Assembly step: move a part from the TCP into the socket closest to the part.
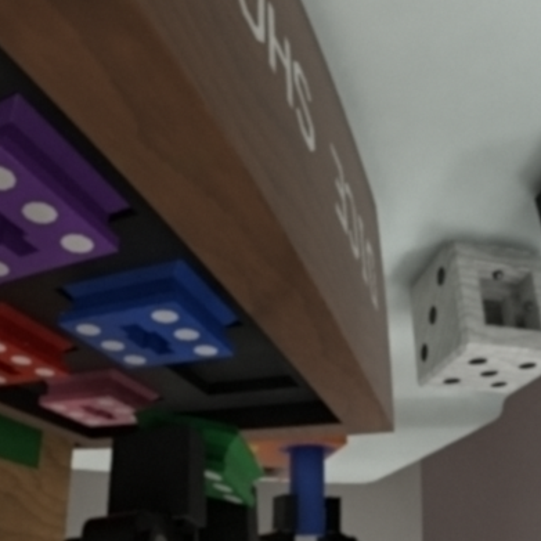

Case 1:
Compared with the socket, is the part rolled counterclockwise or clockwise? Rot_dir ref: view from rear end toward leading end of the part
Clockwise
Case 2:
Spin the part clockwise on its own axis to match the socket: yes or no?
No
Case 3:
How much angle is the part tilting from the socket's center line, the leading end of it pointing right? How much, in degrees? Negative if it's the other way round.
16.2
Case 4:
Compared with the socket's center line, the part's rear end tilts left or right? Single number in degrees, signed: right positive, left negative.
-16.2
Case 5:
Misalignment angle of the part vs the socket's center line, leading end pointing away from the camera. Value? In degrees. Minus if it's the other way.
5.0
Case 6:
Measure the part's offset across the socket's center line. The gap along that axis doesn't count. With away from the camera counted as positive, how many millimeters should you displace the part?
8.6 mm
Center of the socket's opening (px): (233, 375)
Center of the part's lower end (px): (205, 436)
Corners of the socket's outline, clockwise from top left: (159, 363), (267, 349), (301, 387), (207, 395)
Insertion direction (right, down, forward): [0.04, -0.95, 0.32]
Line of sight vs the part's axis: 73.1°
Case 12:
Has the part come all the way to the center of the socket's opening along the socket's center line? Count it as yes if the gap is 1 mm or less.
No
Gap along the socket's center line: 18.5 mm
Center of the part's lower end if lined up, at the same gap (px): (231, 445)
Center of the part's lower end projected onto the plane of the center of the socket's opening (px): (209, 362)
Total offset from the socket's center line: 10.7 mm
